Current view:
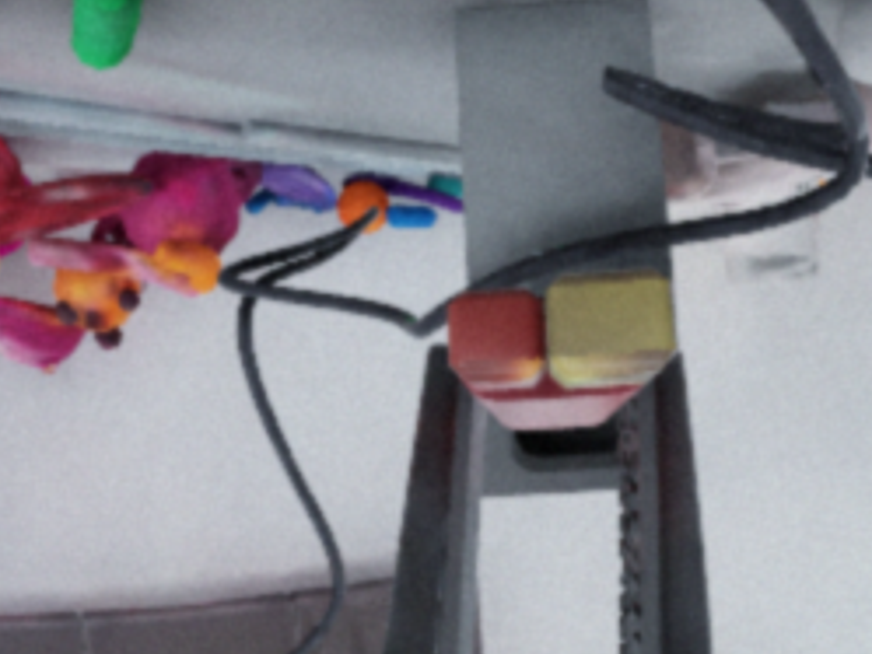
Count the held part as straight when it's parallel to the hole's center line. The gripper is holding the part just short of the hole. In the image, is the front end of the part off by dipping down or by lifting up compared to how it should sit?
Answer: down
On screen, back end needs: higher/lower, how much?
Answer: Lower, 11°
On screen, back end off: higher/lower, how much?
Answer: Higher, 11°
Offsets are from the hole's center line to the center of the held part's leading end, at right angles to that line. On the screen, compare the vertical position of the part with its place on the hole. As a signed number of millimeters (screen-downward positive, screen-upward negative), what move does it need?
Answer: +7 mm
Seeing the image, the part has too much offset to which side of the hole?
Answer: The left
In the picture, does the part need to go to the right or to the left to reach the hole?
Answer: It needs to go to the right.
